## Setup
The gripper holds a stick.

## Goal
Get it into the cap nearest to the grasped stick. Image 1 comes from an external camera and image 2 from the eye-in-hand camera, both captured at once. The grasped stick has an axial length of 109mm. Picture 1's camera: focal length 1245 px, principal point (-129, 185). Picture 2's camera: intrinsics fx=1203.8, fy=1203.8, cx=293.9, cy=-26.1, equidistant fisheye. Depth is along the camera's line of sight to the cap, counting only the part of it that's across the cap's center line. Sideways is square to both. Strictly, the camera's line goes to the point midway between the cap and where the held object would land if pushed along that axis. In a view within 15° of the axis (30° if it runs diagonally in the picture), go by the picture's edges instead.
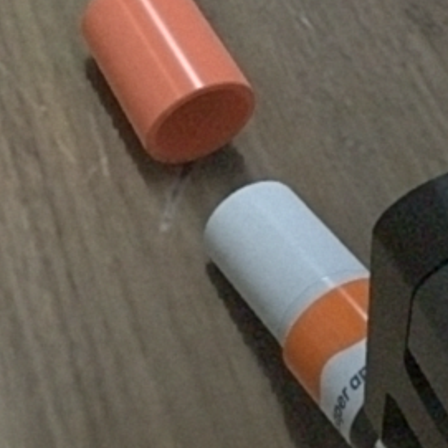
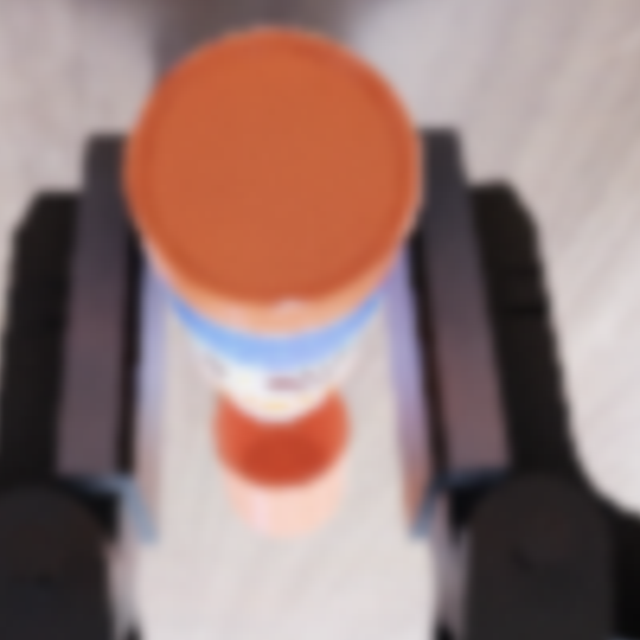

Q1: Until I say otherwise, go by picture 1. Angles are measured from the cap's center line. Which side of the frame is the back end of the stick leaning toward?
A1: Right
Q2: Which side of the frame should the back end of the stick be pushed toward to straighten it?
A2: Left
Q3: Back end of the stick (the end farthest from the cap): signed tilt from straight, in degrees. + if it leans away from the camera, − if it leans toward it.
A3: -12°
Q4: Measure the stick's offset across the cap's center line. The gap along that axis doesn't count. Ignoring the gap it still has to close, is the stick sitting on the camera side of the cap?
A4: No
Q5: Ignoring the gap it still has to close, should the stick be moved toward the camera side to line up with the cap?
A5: Yes
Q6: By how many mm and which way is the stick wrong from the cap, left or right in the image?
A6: 2.2 mm left
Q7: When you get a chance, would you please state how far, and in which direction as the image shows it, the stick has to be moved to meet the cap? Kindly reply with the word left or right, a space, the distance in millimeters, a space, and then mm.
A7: right 2.2 mm
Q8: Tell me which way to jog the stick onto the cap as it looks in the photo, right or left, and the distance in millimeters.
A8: Right, 2.2 millimeters
